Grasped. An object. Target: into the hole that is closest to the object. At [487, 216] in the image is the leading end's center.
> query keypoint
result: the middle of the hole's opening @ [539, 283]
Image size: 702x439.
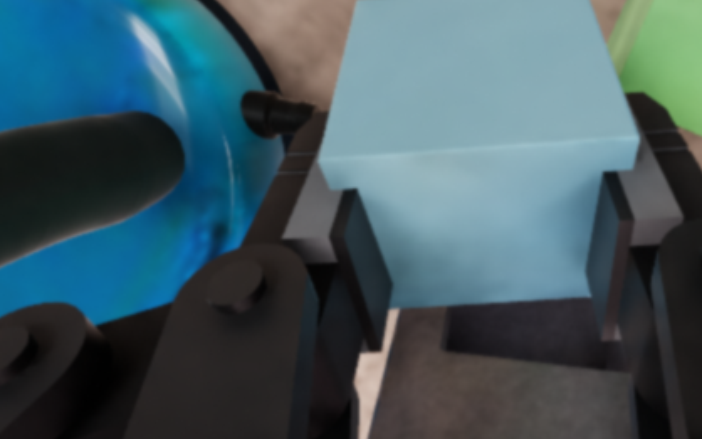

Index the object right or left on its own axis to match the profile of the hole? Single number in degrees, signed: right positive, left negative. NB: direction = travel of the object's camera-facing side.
-7
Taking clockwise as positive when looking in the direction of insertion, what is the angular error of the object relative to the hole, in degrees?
-7°
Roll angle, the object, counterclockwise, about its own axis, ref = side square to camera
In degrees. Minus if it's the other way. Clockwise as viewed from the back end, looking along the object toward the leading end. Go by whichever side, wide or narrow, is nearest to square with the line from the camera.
0
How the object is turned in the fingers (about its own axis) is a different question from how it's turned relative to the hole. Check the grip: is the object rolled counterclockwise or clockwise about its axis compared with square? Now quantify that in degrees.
1° counterclockwise
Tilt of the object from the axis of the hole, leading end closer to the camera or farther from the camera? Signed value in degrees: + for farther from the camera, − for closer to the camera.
11
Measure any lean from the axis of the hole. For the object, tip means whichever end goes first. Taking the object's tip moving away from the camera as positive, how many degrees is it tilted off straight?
11°
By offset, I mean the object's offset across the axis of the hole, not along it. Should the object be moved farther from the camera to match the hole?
Yes
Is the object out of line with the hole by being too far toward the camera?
Yes
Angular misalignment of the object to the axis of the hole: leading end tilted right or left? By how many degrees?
5° right
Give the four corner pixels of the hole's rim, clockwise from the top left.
[461, 213], [616, 231], [641, 374], [439, 350]
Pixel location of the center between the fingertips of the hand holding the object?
[481, 140]
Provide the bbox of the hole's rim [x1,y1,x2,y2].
[439, 213, 641, 374]
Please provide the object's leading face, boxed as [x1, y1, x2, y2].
[383, 142, 603, 310]
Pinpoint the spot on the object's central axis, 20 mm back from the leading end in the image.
[482, 139]
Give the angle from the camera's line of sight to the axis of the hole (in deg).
39
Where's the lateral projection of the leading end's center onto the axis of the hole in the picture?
[555, 210]
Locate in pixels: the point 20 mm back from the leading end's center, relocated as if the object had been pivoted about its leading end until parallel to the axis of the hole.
[498, 125]
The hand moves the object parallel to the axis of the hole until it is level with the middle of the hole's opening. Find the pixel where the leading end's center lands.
[479, 290]
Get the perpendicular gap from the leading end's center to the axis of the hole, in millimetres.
13
